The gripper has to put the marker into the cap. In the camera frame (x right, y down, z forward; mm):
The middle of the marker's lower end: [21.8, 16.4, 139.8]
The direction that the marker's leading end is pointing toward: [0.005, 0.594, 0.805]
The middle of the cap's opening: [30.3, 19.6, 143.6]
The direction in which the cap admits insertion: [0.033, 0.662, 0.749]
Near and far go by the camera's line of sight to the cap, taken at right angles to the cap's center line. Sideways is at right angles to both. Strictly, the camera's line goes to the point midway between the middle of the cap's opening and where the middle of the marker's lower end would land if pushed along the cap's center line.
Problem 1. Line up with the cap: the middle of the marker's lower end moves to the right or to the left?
Right

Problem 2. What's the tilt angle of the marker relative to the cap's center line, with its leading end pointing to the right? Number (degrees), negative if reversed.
-3

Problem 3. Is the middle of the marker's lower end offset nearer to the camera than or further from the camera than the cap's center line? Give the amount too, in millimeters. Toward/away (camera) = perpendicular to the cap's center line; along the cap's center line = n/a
Nearer, 2.3 mm
